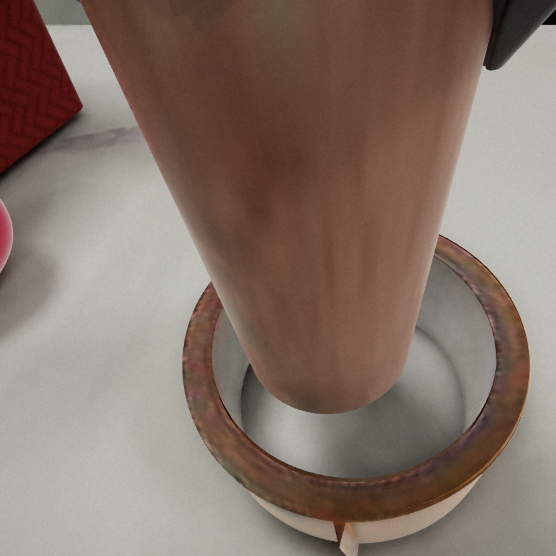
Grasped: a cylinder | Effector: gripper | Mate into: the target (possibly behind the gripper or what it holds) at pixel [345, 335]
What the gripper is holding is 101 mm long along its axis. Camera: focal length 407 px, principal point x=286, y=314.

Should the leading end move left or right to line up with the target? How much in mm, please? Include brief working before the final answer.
Leading end at x=326, y=337, target at x=345, y=335
Gap along the axis ≈ 3.2 mm
Pushed straight in, it lands at x=327, y=343
Its miss has a component of 18.1 px left
Scale that way ≈ 3.62 px/mm
Offset = 18.1 / 3.62 = 5.0 mm
Answer: 5.0 mm right
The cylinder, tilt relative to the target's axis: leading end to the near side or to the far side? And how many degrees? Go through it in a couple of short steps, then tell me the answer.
Leading end at x=326, y=337
50 mm back along its center line: x=310, y=190
If it were straight, that would be at x=312, y=187
The difference has a component of 3.3 px to the near side
At about 3.84 px/mm, that's 3.3 / 3.84 = 0.9 mm
Its upper end leans asin(0.9 / 50) = 1° that way, so its leading end points to the far side
Answer: 1° to the far side
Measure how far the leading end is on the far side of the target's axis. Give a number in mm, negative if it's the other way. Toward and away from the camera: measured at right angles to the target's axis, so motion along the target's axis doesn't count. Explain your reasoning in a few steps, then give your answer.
Leading end at x=326, y=337, target at x=345, y=335
Gap along the axis ≈ 3.2 mm
Pushed straight in, it lands at x=327, y=343
Its miss has a component of 7.6 px to the near side
Scale that way ≈ 3.1 px/mm
Offset = 7.6 / 3.1 = 2.5 mm
Answer: -2.5
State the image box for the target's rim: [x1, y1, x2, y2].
[213, 235, 496, 482]
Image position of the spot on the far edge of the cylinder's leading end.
x=323, y=275
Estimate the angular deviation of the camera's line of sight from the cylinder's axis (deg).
30
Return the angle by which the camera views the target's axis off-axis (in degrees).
31
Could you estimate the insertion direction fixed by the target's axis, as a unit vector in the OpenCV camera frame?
[0.13, 0.56, 0.82]
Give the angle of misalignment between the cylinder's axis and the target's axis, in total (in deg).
1
